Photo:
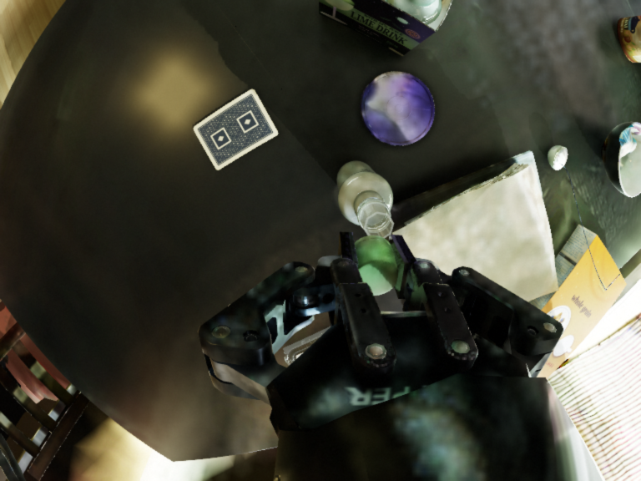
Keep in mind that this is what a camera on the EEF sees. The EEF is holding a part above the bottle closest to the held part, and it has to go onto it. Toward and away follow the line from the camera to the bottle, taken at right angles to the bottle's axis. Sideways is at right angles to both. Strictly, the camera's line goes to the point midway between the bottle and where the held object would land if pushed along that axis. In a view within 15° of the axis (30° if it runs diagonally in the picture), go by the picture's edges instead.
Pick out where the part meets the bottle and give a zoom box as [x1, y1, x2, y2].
[300, 190, 400, 290]
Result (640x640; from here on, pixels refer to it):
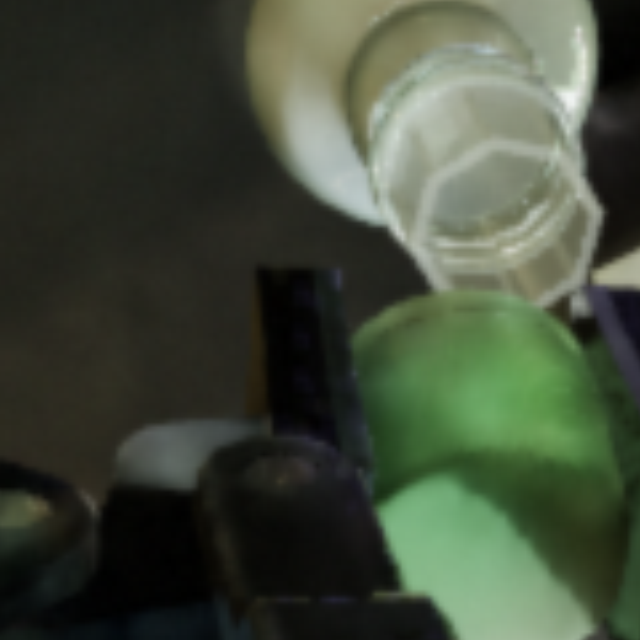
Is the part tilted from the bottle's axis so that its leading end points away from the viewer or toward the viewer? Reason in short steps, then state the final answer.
Leading end at [456, 404]
20 mm back along its center line: [482, 551]
If it were straight, that would be at [490, 512]
The difference has a component of 35.5 px away from the viewer
At about 10.58 px/mm, that's 35.5 / 10.58 = 3.4 mm
Its tail end leans asin(3.4 / 20) = 10° that way, so its leading end points toward the viewer
So: Toward
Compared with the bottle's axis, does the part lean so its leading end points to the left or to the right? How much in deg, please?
Right, 5°
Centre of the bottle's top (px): [506, 231]
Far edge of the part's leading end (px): [498, 502]
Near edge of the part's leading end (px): [409, 297]
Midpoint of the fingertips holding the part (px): [445, 377]
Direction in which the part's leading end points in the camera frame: [0.03, -0.56, 0.83]
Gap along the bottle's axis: 28.7 mm
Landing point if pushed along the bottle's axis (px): [417, 283]
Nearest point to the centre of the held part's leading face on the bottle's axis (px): [560, 344]
